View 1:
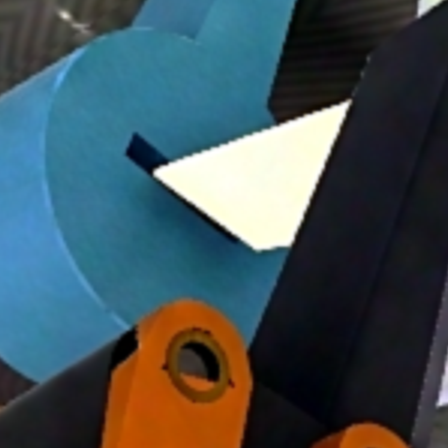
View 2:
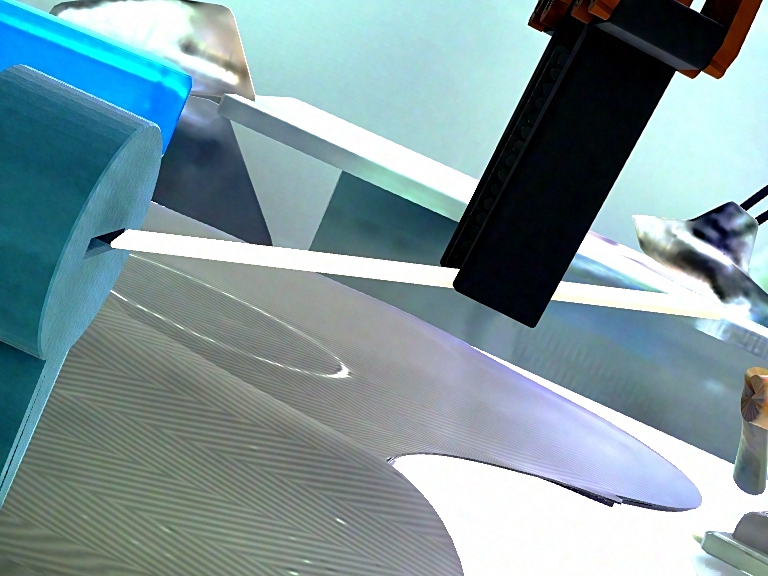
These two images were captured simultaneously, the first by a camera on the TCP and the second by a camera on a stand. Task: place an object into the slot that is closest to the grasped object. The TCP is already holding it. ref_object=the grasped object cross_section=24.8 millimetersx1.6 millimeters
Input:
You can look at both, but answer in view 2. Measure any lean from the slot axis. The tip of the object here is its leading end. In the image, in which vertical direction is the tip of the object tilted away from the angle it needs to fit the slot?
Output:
Down

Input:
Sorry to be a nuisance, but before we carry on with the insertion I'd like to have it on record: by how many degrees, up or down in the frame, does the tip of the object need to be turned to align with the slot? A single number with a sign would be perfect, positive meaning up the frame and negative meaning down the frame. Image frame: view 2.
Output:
+18°

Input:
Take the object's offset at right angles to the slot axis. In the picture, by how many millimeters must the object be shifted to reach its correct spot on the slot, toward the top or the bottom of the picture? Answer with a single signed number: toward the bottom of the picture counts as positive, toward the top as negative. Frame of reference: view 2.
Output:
+2.6 mm

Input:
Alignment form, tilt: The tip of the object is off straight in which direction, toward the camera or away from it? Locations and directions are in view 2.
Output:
The tip is off straight by 4° toward the camera.

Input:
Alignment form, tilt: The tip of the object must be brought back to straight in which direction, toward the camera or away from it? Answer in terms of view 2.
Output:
The tip must be brought back 4° away from the camera.

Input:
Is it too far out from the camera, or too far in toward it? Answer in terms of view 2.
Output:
Too far in toward the camera, 4.4 mm.

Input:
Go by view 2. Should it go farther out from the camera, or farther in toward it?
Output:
Farther out from the camera, 4.4 mm.

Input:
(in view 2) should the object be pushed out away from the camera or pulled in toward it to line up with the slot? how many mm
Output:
pushed out away from the camera, 4.4 mm
